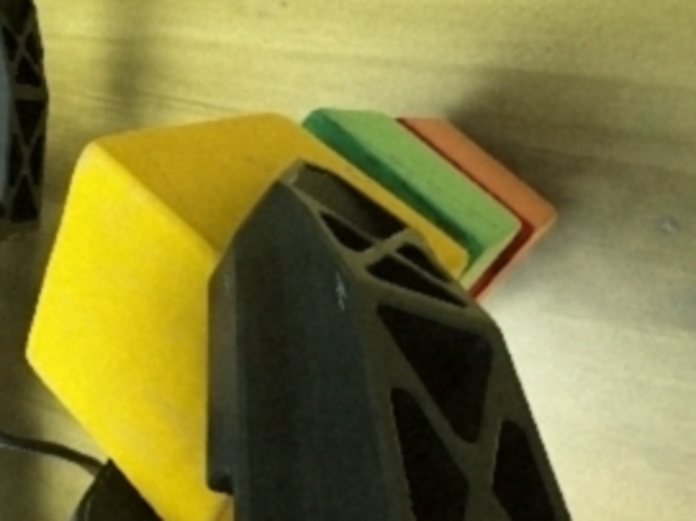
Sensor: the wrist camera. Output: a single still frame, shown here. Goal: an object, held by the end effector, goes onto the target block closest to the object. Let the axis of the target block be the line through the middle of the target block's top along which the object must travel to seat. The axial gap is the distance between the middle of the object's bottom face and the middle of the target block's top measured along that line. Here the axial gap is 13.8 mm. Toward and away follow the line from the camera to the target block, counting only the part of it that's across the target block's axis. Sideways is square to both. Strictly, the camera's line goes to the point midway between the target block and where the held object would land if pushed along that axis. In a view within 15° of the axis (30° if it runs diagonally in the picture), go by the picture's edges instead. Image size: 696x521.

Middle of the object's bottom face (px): [320, 274]
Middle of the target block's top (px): [329, 259]
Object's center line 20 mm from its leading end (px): [240, 307]
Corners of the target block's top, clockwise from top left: [310, 103], [486, 248], [347, 410], [198, 269]
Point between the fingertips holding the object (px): [241, 280]
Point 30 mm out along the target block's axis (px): [251, 288]
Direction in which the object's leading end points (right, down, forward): [0.63, -0.22, 0.74]
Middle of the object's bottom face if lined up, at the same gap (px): [297, 271]
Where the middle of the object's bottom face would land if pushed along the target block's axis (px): [350, 262]
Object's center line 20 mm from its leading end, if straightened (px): [264, 297]
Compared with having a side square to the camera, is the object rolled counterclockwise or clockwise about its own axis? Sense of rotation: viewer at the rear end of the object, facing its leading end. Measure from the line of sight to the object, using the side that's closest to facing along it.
Counterclockwise
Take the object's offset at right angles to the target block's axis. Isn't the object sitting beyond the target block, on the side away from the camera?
No
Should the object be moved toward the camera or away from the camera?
away from the camera
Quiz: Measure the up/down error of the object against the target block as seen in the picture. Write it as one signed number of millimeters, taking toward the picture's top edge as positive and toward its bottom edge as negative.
-1.8 mm
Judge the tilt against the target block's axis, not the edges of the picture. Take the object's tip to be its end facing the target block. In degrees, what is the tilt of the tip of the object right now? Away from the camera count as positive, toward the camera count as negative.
-14°
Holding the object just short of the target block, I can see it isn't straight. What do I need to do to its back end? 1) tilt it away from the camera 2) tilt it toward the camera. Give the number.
2
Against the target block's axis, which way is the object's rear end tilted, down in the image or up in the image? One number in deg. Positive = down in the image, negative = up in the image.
0
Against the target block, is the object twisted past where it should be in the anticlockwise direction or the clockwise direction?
anticlockwise
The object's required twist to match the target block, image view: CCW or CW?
CW
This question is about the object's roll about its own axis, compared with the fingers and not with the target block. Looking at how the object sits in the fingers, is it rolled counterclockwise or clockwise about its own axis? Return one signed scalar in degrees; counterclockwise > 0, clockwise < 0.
7
